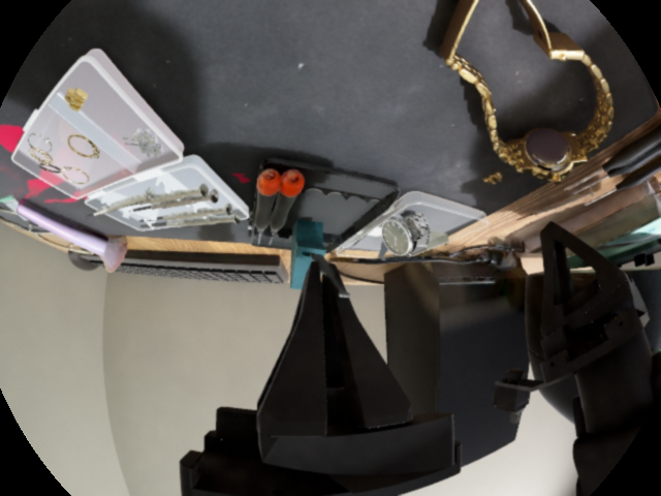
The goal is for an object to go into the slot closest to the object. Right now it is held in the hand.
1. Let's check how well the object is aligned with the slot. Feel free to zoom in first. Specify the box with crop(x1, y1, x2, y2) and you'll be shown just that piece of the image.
crop(280, 200, 390, 310)
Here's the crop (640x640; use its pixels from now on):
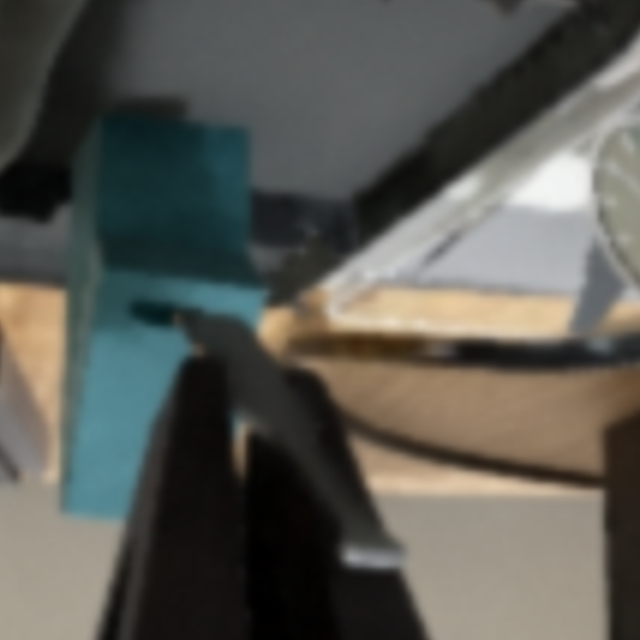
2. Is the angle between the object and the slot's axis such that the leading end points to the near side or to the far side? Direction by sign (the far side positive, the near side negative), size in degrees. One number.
5
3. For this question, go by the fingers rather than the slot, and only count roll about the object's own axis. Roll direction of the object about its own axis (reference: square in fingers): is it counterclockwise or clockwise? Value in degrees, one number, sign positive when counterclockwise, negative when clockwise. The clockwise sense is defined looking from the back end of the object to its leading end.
0
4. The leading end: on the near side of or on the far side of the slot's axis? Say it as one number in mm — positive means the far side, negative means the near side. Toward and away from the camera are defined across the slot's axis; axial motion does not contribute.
-3.6
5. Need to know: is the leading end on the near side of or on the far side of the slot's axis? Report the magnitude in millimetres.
near side, 3.6 mm
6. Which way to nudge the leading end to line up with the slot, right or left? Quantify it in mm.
left, 4.3 mm
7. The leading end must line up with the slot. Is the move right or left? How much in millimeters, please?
left, 4.3 mm
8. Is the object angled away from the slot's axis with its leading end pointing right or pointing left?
left
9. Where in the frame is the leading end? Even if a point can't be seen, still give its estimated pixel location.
(208, 318)
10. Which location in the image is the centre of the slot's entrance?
(164, 316)
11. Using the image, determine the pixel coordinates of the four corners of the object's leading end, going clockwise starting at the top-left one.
(175, 307), (242, 316), (240, 328), (173, 319)
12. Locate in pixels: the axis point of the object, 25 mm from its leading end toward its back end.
(253, 383)
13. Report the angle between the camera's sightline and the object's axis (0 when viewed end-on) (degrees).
15°
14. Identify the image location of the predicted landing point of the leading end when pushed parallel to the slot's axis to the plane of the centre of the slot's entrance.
(192, 274)
